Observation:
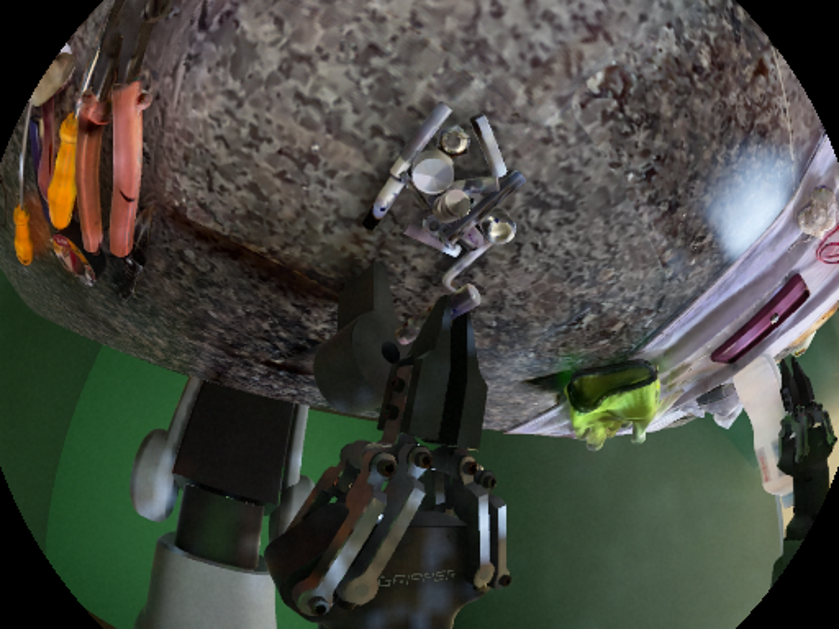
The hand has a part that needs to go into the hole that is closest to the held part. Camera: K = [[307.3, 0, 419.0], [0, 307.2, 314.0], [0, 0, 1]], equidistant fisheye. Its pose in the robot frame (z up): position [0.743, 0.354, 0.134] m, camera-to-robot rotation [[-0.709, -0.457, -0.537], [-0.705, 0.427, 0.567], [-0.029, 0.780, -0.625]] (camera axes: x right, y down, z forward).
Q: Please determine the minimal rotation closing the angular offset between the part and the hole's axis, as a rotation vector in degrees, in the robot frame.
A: [-1, 0, 1]
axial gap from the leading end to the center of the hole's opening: 8.0 mm
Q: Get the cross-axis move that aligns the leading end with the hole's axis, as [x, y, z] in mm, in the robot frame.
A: [-1.1, 0.0, 5.7]
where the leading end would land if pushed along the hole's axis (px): (390,341)
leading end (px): (400,335)
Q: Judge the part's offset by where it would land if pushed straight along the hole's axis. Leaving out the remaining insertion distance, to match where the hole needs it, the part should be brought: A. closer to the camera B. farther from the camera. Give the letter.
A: A
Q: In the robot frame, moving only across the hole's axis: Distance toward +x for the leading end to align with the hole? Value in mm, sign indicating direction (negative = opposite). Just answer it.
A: -1.1
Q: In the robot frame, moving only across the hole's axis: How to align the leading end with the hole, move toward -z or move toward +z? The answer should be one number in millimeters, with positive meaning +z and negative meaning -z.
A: 5.7
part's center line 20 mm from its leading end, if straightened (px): (430,318)
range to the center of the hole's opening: 15.3 cm
